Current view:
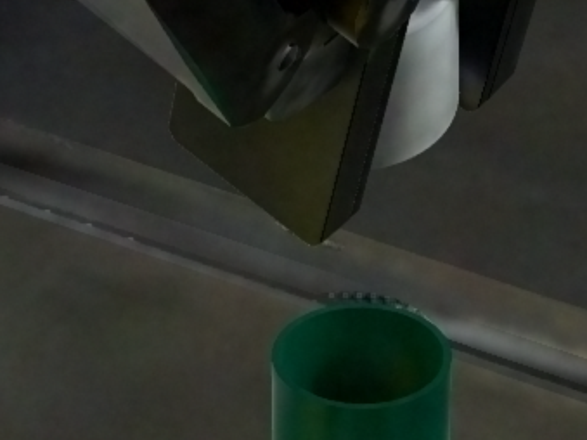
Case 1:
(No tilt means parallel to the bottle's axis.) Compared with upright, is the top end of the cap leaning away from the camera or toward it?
toward
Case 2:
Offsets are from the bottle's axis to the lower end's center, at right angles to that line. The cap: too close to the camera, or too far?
Too far
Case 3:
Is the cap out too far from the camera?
Yes
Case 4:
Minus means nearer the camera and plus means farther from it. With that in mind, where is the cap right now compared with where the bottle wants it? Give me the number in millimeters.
+2.8 mm
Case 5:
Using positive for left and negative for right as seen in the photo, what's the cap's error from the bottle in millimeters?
+1.3 mm
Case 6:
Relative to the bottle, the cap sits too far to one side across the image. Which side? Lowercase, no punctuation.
left
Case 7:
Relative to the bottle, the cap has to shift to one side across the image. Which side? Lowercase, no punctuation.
right
